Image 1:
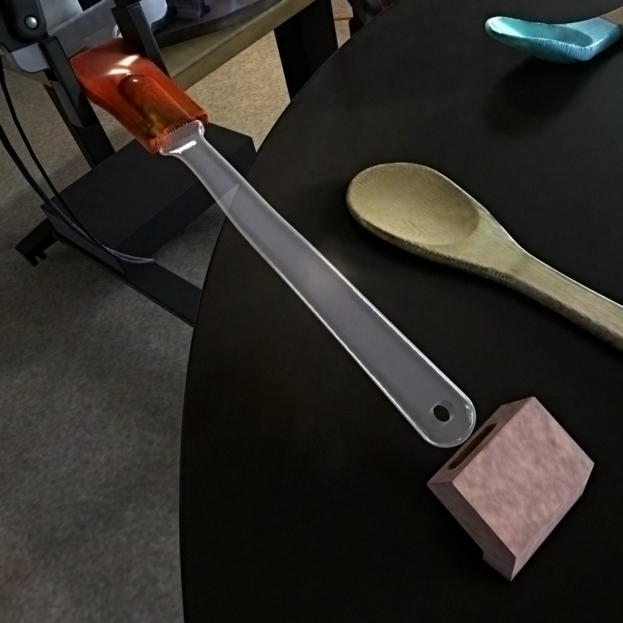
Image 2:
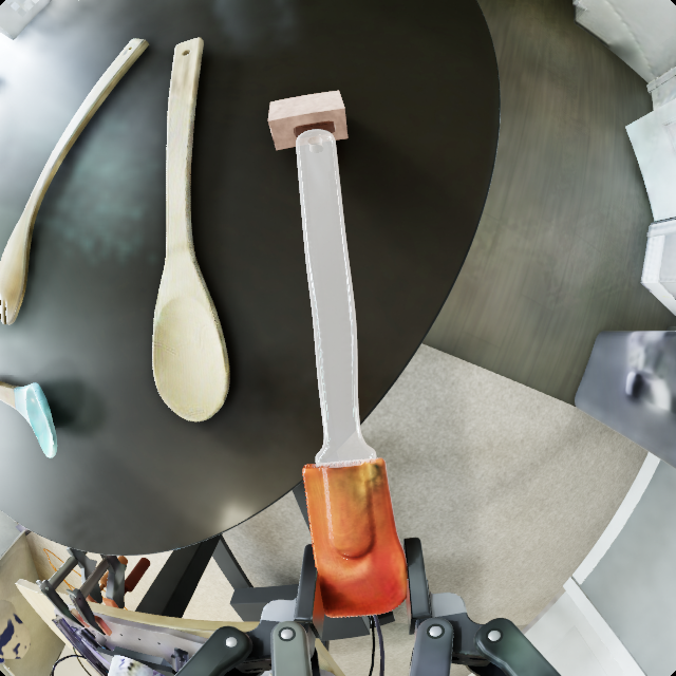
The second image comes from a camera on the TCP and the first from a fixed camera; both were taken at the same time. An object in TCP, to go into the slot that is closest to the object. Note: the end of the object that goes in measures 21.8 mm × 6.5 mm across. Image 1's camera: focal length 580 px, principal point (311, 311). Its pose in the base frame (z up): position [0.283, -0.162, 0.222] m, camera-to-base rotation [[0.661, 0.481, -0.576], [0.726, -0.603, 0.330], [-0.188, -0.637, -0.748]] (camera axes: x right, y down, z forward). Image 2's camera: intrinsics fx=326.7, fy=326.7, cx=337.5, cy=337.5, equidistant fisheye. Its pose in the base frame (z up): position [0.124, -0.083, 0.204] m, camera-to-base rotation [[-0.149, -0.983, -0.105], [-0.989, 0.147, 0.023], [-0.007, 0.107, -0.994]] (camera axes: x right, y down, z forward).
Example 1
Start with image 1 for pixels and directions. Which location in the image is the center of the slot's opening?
(471, 446)
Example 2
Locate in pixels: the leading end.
(466, 439)
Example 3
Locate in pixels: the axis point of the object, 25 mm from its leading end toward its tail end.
(415, 386)
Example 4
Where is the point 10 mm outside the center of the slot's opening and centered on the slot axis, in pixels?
(452, 423)
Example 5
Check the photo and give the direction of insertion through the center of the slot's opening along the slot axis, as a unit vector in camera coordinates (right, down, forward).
[0.65, 0.75, -0.10]
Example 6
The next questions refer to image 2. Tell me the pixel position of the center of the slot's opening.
(314, 129)
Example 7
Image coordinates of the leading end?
(314, 131)
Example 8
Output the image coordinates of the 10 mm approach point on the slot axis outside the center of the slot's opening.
(315, 137)
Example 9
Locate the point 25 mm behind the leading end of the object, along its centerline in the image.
(317, 160)
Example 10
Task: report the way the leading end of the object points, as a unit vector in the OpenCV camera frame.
[-0.11, -0.96, 0.26]
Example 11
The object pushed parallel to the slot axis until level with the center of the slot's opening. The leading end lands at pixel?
(314, 129)
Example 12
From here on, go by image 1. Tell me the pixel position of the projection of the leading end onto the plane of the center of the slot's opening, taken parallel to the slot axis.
(472, 445)
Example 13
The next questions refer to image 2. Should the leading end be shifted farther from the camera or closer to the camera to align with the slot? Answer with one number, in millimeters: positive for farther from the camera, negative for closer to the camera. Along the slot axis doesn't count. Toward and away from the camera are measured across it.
0.0
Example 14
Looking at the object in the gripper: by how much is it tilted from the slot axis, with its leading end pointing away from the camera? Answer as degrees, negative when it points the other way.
-11
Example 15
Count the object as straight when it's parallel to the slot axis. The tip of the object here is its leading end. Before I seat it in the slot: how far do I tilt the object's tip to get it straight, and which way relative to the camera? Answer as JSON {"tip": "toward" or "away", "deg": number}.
{"tip": "away", "deg": 11}
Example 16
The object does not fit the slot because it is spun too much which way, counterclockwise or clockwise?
clockwise
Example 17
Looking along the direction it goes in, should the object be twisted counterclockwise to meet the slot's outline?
Yes.
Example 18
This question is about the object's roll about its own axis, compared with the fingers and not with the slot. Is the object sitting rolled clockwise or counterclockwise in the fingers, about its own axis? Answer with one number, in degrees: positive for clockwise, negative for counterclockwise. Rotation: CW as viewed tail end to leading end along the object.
5
